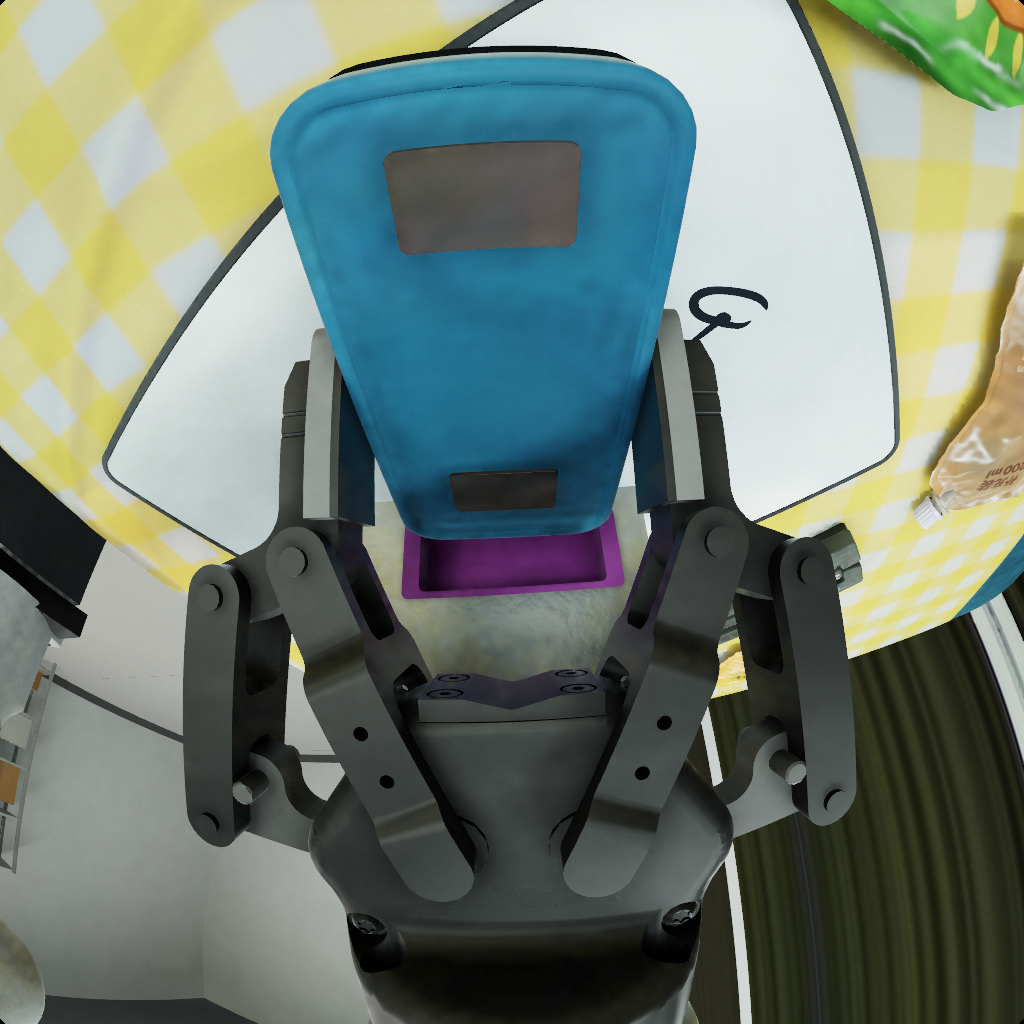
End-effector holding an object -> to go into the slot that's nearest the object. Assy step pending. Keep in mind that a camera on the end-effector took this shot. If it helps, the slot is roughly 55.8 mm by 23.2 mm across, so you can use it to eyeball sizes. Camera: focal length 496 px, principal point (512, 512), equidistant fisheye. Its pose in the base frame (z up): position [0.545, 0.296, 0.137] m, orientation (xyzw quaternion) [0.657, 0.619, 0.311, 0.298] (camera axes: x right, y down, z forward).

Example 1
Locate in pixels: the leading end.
(506, 504)
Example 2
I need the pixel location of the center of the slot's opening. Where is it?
(510, 550)
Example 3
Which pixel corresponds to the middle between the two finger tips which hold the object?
(496, 343)
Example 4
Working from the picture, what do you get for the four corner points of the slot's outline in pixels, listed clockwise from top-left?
(420, 521), (597, 510), (607, 580), (418, 591)
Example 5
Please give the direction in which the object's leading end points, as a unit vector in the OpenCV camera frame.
[0.03, 0.51, 0.86]
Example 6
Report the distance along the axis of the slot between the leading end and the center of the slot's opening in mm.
12.4 mm
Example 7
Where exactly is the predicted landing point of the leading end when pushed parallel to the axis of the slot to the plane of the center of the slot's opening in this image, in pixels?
(508, 523)
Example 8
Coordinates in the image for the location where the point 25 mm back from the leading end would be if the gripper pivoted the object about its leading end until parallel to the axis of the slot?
(502, 456)
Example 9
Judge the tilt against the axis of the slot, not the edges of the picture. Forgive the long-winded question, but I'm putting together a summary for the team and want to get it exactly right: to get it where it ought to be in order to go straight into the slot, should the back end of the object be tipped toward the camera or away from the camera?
Toward
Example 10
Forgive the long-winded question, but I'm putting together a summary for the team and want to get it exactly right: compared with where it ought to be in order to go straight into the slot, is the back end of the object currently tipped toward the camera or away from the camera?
Away
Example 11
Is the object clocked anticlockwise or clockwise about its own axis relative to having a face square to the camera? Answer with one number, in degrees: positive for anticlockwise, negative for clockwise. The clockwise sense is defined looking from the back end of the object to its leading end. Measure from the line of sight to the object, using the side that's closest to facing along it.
-1.5
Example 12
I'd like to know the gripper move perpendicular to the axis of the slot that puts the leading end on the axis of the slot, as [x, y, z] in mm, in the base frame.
[1.8, 0.3, 8.8]
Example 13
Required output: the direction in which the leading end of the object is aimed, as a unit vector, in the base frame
[0.99, -0.01, -0.15]
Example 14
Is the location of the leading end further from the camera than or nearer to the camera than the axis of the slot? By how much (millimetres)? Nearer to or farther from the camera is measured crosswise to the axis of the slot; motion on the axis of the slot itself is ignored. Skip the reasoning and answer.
9.0 mm further
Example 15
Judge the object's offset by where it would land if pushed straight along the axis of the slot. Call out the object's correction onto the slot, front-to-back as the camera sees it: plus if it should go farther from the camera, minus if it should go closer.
-9.0 mm
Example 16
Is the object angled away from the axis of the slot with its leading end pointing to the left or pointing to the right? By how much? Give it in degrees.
0.7° left
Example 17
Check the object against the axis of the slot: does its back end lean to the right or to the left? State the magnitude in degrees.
0.7° right
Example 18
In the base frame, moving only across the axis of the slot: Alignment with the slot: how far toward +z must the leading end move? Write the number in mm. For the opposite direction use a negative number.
8.8
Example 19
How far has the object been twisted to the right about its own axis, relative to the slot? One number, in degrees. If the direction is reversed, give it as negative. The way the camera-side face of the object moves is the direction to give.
-0.9
